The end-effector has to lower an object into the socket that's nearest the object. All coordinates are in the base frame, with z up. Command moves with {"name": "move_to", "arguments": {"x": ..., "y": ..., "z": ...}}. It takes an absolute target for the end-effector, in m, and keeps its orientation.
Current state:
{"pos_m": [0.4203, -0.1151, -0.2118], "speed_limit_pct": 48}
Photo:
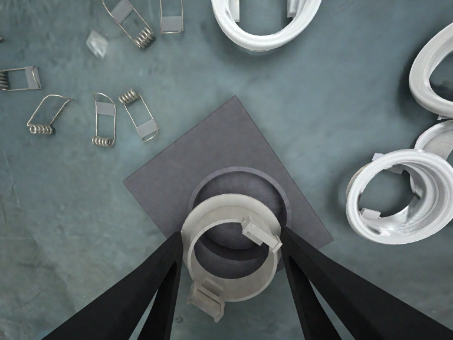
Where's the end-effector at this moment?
[0.4203, -0.1151, -0.2118]
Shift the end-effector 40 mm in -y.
{"name": "move_to", "arguments": {"x": 0.4203, "y": -0.1551, "z": -0.2118}}
